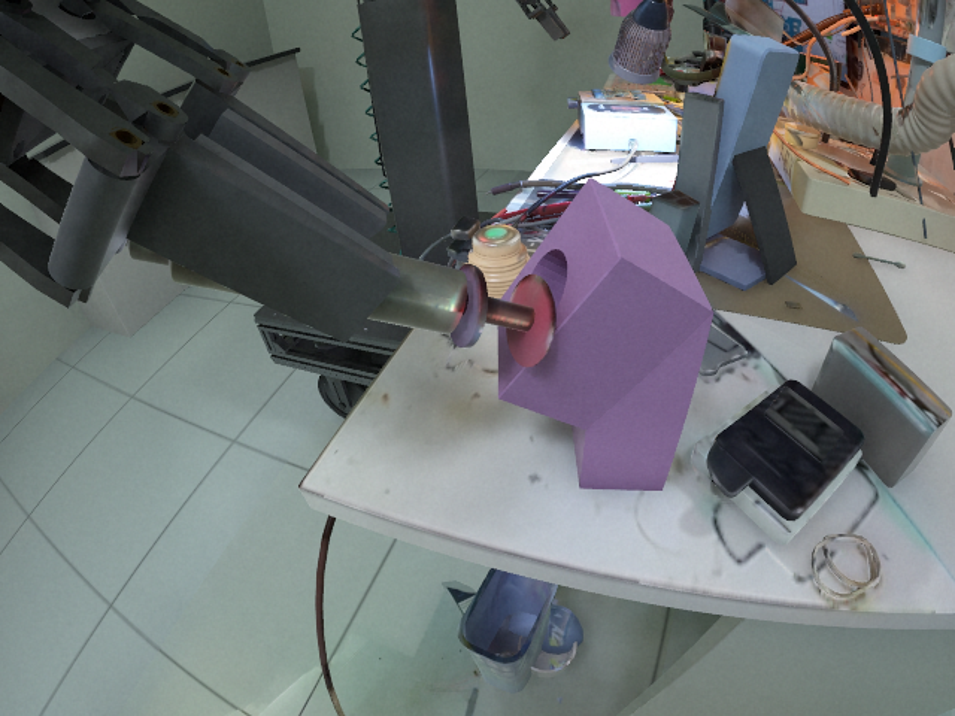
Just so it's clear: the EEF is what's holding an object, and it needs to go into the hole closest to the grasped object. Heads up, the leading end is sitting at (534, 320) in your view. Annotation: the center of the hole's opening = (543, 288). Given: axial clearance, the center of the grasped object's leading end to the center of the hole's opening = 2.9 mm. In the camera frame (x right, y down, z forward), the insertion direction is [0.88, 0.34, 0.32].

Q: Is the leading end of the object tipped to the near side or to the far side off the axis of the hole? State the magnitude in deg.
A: far side, 8.1 deg
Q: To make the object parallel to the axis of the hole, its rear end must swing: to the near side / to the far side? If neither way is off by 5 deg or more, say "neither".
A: far side
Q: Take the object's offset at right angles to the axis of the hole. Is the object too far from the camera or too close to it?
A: Too close to the camera, by 11 mm.
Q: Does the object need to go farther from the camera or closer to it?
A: Farther from the camera, by 11 mm.
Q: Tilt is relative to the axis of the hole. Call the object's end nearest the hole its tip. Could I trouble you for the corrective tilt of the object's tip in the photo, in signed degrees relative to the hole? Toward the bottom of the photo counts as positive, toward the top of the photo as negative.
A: +8.7°
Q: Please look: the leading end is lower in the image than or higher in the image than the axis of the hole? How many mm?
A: lower, 11 mm
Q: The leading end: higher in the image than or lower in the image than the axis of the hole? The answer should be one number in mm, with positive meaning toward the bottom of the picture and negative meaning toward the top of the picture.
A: 11
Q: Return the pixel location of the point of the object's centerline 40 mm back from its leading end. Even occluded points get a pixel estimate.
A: (416, 293)
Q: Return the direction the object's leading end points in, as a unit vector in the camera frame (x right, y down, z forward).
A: [0.89, 0.16, 0.42]
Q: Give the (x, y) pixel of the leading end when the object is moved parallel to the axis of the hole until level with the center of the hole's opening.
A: (541, 324)
